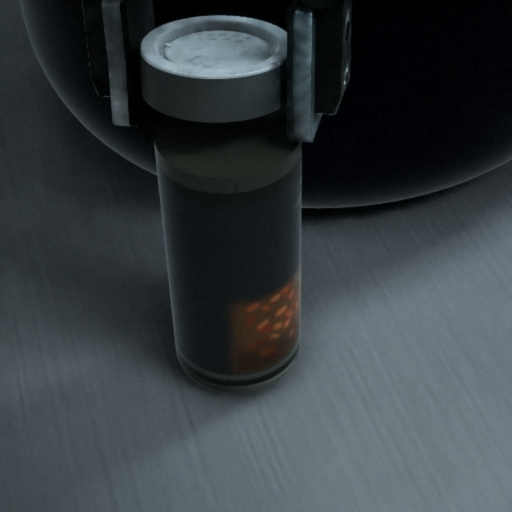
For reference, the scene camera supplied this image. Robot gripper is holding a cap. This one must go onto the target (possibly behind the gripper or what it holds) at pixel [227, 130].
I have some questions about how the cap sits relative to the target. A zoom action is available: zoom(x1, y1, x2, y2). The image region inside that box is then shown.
zoom(100, 0, 380, 280)
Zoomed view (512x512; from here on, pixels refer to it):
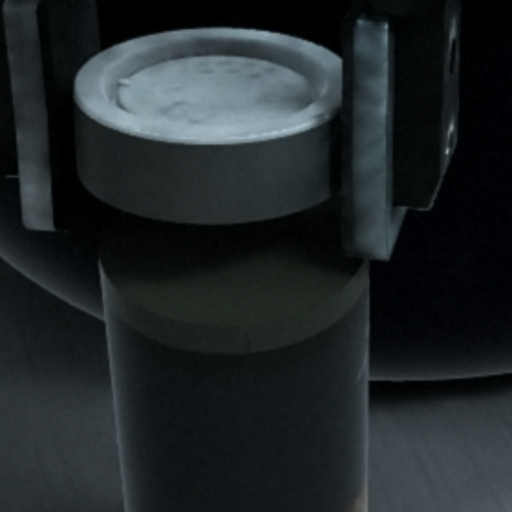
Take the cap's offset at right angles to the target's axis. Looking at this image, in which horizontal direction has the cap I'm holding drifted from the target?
To the left.
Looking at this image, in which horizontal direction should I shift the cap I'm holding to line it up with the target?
To the right.
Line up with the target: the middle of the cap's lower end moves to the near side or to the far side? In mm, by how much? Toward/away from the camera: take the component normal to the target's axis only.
4 mm to the near side
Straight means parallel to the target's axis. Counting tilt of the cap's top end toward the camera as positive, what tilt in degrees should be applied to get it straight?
10.1°
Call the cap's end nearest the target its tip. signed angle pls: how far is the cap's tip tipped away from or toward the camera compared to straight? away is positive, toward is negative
-10.1°
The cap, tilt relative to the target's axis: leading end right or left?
left
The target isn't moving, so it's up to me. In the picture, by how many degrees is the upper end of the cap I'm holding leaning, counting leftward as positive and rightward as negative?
-2.5°
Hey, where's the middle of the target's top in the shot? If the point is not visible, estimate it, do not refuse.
[233, 238]
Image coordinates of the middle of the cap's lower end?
[215, 162]
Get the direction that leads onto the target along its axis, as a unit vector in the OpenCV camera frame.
[0.03, 0.73, 0.69]
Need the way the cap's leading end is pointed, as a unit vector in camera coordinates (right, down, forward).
[0.00, 0.84, 0.55]
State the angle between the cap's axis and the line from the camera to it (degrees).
65.2
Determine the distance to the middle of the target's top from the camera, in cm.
31.2 cm
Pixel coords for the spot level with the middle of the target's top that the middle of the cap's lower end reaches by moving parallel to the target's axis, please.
[219, 223]
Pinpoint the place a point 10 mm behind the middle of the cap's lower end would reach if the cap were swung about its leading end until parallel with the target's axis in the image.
[211, 104]
